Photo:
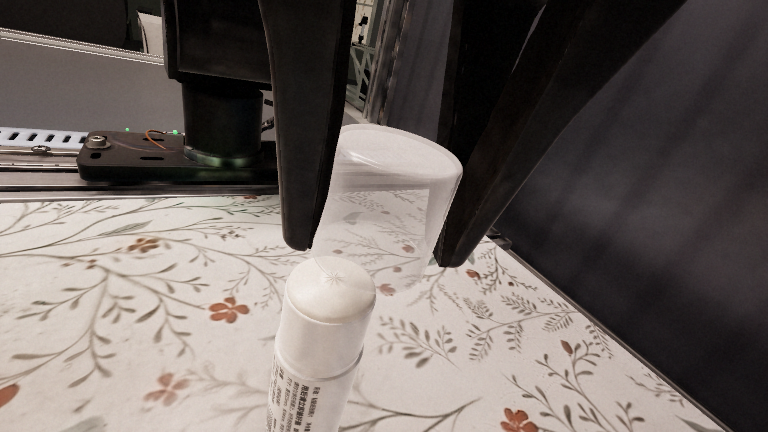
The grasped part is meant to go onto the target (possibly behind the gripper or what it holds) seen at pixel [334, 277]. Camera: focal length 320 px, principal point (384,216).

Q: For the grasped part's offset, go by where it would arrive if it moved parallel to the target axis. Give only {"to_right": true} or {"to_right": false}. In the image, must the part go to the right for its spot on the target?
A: {"to_right": false}
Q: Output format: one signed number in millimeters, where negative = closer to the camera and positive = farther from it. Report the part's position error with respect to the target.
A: -3.4
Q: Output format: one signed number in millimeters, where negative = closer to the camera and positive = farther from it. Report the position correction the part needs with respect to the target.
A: 3.4
